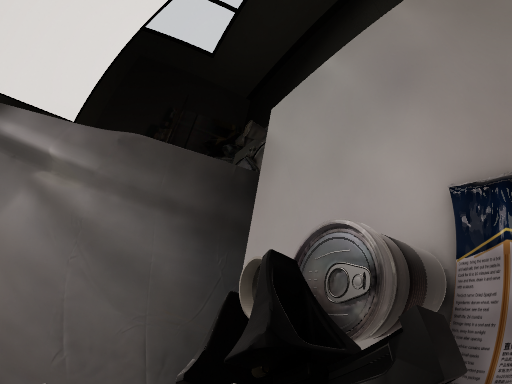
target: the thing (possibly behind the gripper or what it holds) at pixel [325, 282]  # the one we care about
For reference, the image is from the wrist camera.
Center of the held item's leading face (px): (270, 289)
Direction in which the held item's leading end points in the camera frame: [0.81, 0.25, 0.53]
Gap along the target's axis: 14.0 mm
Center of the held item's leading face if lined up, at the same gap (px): (306, 280)
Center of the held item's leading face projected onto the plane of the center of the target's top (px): (288, 291)
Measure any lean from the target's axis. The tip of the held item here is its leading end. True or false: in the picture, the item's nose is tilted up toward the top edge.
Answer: True
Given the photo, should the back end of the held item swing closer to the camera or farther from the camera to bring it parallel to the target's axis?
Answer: Farther
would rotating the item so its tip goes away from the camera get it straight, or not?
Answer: no
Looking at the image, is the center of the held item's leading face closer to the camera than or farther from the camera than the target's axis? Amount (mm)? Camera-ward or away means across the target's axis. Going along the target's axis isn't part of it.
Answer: Farther, 32.0 mm
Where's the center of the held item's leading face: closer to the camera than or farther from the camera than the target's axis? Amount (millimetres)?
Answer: Farther, 32.0 mm
